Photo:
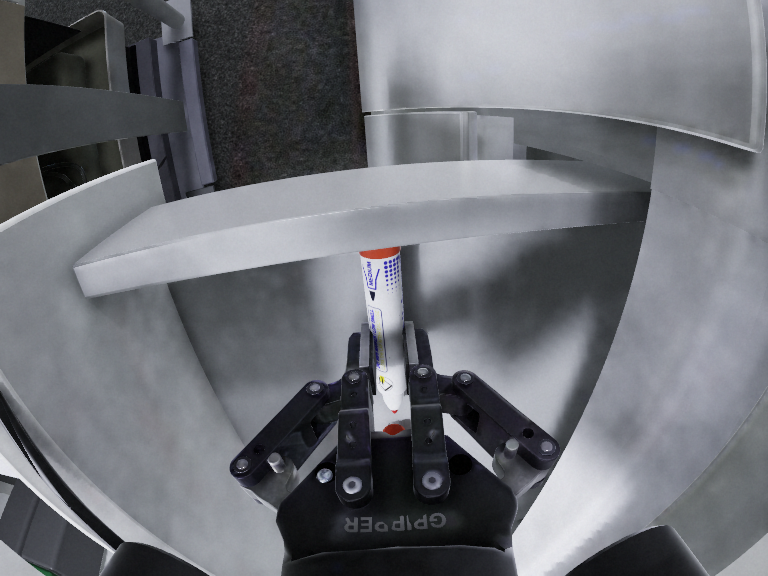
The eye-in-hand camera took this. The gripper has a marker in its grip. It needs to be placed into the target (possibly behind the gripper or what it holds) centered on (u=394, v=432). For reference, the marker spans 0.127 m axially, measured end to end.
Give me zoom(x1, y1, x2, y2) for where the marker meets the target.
zoom(360, 370, 460, 470)
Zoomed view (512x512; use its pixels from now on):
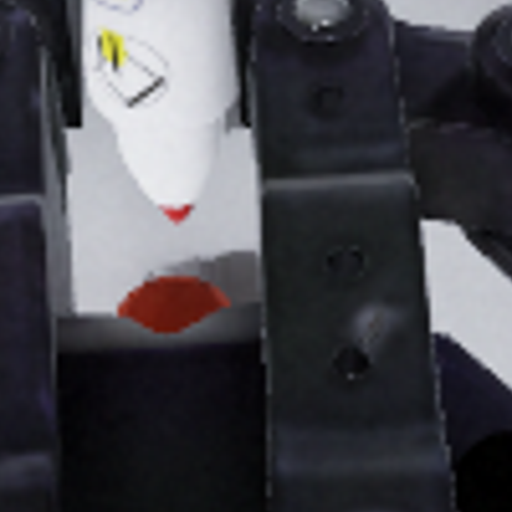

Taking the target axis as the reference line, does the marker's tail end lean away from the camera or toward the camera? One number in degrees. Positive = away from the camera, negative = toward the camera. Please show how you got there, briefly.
If it were straight, the marker would be seen about 40° from end-on
It's seen about 39° from end-on
Its tail end leans 40 - 39 = 1° toward the camera, so its leading end points away from the camera
Answer: -1

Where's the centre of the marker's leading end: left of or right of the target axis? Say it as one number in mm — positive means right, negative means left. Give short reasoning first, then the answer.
Leading end at [178, 221], target at [174, 320]
Gap along the axis ≈ 25.7 mm
Pushed straight in, it lands at [187, 332]
Its miss has a component of 12.3 px right
Scale that way ≈ 7.0 px/mm
Offset = 12.3 / 7.0 = 1.8 mm
Answer: 1.8

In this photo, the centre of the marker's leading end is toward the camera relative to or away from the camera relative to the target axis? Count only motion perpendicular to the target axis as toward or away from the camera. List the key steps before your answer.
Leading end at [178, 221], target at [174, 320]
Gap along the axis ≈ 25.7 mm
Pushed straight in, it lands at [187, 332]
Its miss has a component of 13.5 px toward the camera
Scale that way ≈ 5.47 px/mm
Offset = 13.5 / 5.47 = 2.5 mm
Answer: Toward

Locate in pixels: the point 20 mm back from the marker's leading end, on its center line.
[169, 122]

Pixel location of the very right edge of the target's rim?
[225, 315]

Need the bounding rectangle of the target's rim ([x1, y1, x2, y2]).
[123, 281, 225, 360]

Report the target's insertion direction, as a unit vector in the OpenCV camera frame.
[0.07, 0.87, 0.49]

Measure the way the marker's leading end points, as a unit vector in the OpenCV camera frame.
[0.08, 0.86, 0.50]
